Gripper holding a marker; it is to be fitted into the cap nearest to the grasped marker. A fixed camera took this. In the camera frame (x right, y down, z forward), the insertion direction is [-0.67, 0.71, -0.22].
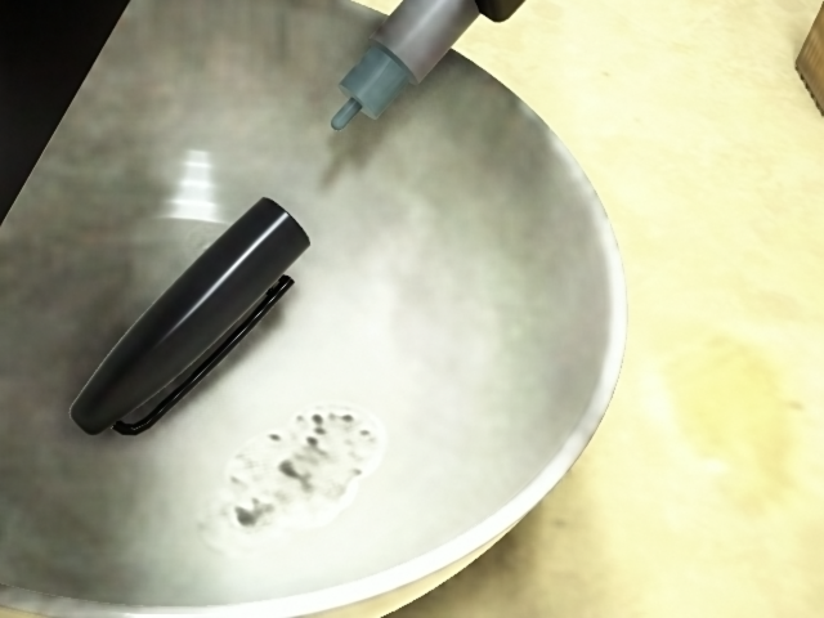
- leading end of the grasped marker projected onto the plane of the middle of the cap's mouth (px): (262, 198)
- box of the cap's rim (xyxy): [265, 199, 308, 242]

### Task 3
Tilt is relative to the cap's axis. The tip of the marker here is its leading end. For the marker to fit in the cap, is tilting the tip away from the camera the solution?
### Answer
No

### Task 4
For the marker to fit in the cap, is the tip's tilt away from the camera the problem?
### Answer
Yes
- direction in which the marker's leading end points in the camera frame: [-0.66, 0.75, -0.06]
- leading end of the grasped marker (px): (333, 128)
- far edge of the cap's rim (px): (282, 224)

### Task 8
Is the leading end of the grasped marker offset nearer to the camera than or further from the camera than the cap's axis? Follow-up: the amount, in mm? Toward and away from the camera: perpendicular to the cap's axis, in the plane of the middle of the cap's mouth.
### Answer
further, 1.2 mm

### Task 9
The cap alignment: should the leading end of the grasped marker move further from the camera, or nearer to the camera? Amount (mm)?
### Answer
nearer, 1.2 mm
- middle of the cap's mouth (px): (286, 221)
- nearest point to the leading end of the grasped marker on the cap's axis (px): (357, 151)

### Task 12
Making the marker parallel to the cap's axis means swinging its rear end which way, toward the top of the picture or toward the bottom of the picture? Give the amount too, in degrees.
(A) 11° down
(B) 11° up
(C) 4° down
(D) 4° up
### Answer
C

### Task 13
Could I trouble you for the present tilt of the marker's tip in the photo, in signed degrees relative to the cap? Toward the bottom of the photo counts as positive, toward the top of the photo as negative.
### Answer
+4°
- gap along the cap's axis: 18.5 mm
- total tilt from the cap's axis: 10°
